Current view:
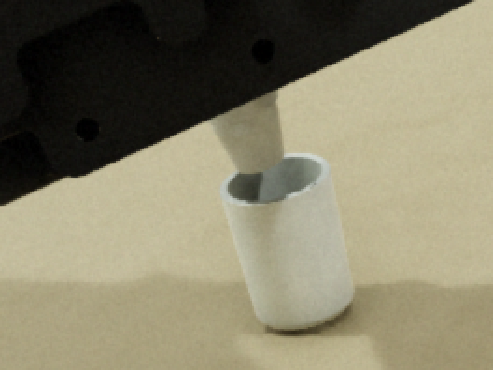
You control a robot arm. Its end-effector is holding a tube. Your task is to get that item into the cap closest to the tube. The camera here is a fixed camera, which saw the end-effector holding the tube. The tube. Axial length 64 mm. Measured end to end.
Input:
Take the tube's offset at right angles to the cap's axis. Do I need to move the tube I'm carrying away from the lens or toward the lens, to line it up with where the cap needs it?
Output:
I need to move it away from the lens.
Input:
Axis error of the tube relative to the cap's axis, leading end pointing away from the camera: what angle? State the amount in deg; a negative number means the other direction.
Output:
+3
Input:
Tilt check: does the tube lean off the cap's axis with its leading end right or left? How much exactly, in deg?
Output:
right, 5 deg
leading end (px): (261, 163)
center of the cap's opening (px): (274, 178)
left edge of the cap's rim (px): (227, 190)
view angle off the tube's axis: 64 deg
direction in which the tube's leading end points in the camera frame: [0.28, 0.89, 0.37]
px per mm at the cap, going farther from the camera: 3.0
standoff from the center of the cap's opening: 3.0 mm
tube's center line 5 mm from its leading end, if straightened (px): (253, 129)
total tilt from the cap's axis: 6 deg
